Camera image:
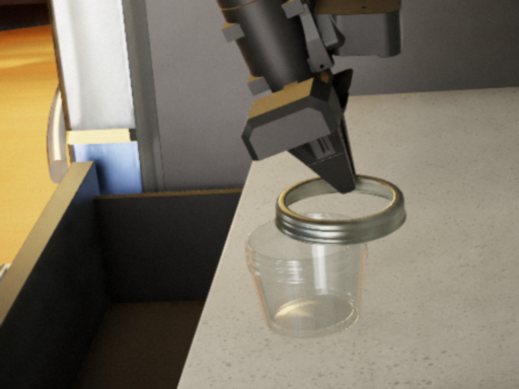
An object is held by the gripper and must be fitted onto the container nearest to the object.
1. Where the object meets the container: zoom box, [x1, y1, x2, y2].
[220, 99, 510, 389]
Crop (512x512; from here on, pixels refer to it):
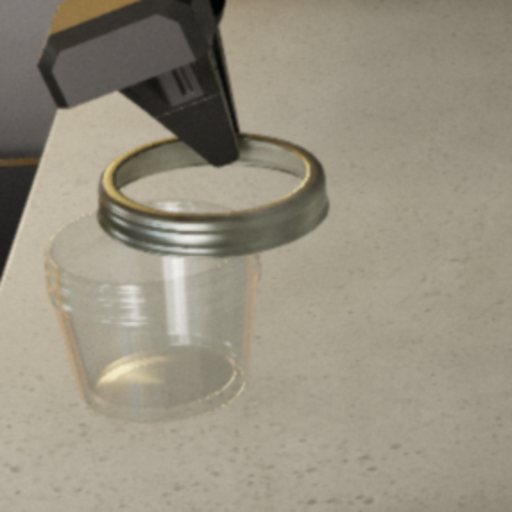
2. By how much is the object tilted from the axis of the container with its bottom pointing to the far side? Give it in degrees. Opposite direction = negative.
+1.0
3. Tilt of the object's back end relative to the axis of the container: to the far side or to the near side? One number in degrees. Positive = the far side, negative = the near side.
-1.0
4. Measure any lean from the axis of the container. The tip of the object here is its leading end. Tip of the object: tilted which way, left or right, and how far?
2.1° to the left
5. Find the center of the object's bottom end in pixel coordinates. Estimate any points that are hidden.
(213, 210)
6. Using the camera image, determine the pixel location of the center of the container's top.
(150, 240)
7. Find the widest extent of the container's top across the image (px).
212 px
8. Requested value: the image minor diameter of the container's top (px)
85 px
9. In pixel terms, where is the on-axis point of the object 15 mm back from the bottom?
(211, 174)
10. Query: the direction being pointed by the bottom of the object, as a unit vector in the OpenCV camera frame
[0.07, 0.92, 0.39]
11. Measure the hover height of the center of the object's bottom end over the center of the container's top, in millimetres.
10.8 mm
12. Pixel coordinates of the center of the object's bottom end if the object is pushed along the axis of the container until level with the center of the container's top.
(215, 235)
